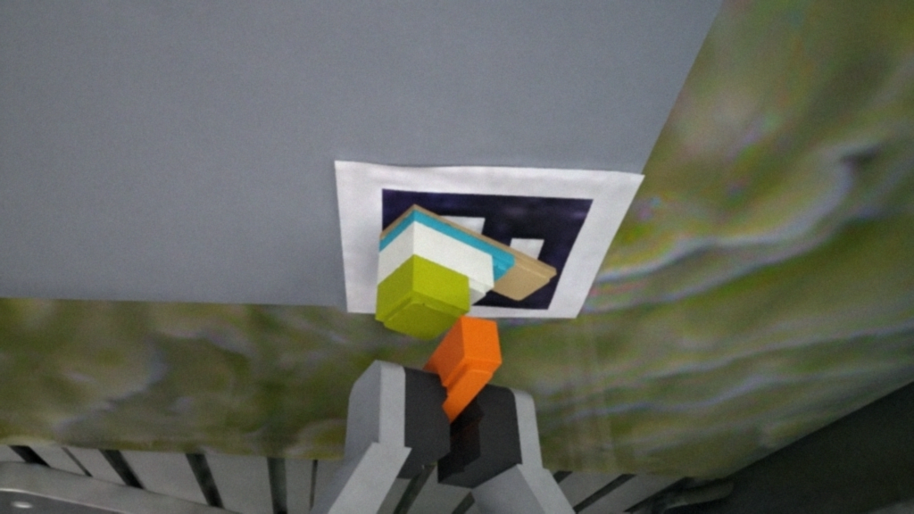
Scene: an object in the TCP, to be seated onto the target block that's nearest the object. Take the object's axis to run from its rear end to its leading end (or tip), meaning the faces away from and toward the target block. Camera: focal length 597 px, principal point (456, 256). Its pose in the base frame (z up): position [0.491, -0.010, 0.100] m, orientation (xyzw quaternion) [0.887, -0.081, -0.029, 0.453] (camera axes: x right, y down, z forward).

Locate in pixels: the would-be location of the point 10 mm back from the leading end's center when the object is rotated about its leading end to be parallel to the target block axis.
(448, 402)

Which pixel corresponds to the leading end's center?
(447, 358)

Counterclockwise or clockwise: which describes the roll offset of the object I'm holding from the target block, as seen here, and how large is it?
Counterclockwise, 14°.

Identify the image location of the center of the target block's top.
(422, 322)

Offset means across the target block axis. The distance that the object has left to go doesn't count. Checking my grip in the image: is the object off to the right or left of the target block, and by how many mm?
Right, 6 mm

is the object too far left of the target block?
no

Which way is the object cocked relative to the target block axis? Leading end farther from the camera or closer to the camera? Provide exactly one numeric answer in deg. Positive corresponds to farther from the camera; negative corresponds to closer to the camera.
5

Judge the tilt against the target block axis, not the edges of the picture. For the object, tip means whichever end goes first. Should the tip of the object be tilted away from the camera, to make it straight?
No

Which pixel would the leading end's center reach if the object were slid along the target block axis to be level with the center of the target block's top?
(447, 318)

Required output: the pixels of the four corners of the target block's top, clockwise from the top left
(380, 326), (414, 300), (464, 319), (429, 342)

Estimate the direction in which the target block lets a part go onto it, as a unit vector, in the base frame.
[0.00, 0.00, -1.00]

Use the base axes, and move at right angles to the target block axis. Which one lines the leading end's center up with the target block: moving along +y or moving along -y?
-y

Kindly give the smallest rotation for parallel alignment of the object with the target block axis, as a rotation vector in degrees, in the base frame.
[4, -4, 0]

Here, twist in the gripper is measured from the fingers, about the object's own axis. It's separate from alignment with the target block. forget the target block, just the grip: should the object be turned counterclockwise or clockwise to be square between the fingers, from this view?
clockwise

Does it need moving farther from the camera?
Yes.

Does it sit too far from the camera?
No.

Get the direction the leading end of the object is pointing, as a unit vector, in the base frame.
[-0.07, -0.08, -0.99]

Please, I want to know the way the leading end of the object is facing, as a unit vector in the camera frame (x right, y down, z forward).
[-0.07, -0.75, 0.65]

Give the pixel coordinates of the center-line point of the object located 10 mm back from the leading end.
(451, 400)

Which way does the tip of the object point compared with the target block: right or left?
Left

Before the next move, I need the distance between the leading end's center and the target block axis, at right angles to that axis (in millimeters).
6
